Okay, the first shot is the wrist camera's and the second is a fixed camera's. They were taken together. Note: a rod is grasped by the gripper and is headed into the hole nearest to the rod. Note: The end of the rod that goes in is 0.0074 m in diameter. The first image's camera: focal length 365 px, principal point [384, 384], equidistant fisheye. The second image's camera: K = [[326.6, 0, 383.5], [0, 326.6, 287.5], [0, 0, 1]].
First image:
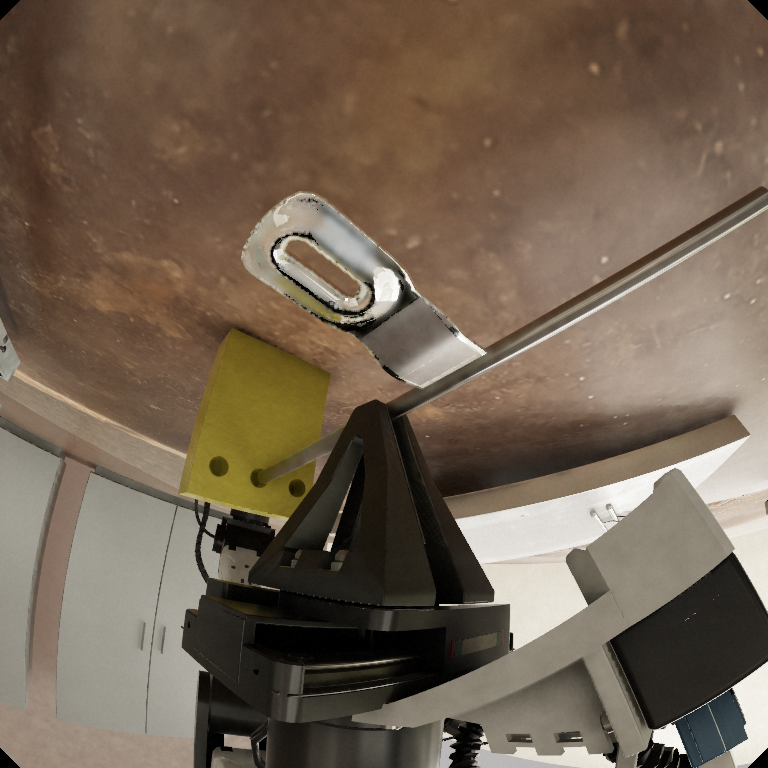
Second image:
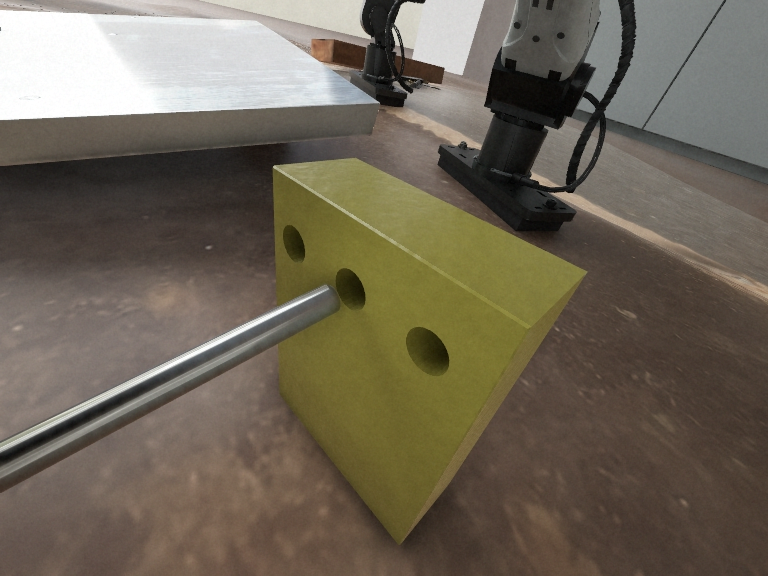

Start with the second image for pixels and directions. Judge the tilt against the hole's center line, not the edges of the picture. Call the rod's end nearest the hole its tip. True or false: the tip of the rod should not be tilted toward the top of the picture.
True
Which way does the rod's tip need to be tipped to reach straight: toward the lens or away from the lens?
Away from the lens, by 13°.
